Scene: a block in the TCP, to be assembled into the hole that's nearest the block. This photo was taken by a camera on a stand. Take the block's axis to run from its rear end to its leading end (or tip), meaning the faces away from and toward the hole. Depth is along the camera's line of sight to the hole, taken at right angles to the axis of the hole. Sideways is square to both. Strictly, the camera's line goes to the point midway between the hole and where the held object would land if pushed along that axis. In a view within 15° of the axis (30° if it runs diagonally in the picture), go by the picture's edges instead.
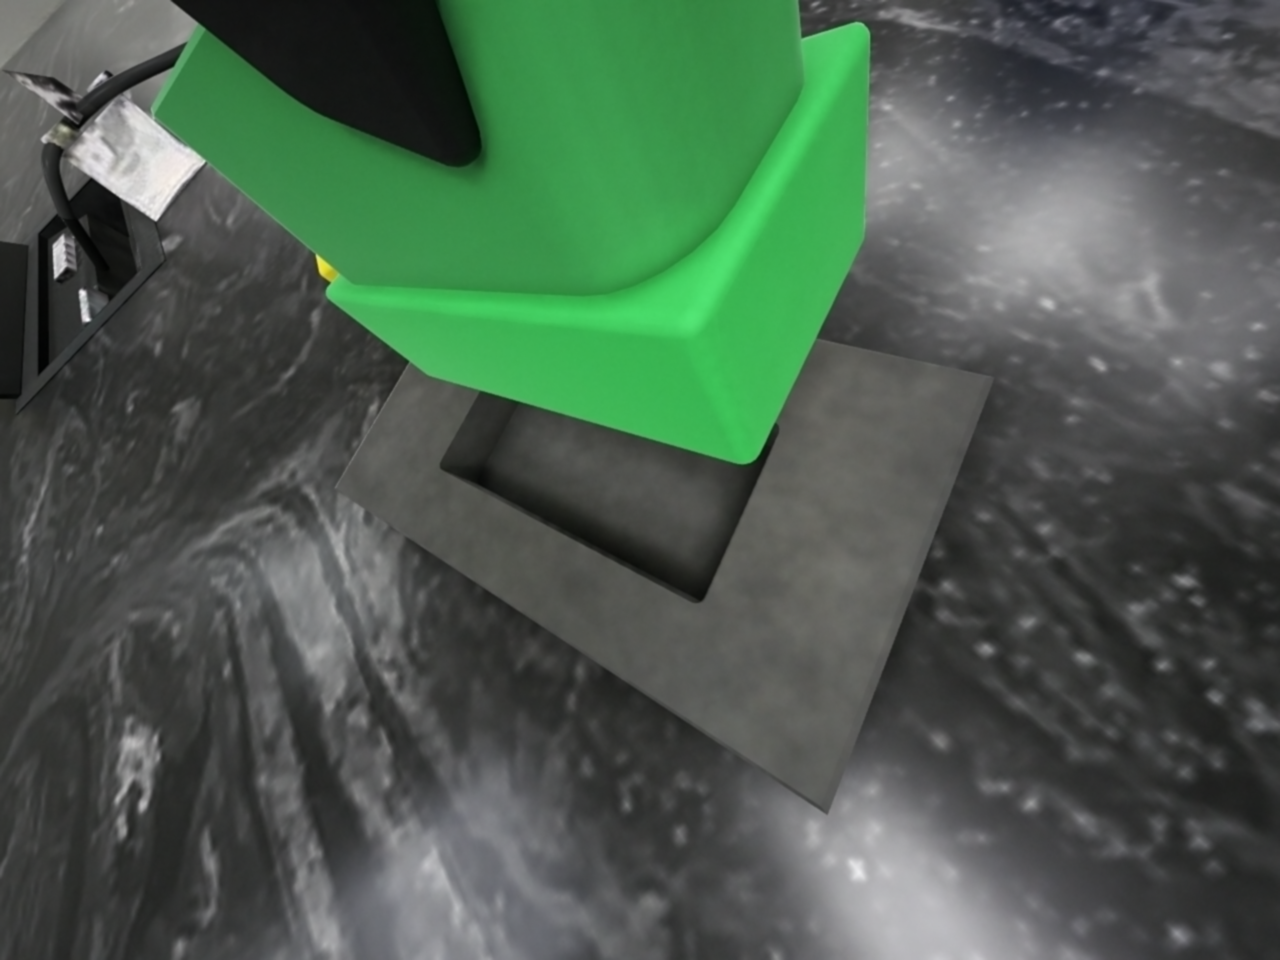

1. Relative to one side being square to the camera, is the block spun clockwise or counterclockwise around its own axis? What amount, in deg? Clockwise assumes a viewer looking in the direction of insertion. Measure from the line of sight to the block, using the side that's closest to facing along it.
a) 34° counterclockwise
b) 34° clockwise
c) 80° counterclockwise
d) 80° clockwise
a

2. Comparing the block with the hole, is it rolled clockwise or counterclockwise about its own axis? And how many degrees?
0°

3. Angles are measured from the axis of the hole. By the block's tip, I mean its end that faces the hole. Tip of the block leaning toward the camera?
Yes

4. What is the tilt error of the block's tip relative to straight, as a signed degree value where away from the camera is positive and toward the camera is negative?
-12°

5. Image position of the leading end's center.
[595, 320]

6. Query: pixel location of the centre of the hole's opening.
[587, 448]

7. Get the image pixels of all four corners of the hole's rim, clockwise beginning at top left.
[508, 340], [782, 424], [700, 607], [437, 467]

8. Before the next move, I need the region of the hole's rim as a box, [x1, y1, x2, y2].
[437, 340, 782, 607]

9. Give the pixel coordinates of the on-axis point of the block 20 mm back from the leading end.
[502, 181]

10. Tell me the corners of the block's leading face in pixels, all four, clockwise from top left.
[519, 248], [868, 232], [753, 469], [425, 375]

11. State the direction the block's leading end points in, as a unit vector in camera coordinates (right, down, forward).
[0.41, 0.44, 0.80]

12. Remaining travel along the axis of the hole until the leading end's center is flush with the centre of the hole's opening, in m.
0.0239 m

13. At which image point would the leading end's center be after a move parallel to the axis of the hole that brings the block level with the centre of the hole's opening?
[644, 396]
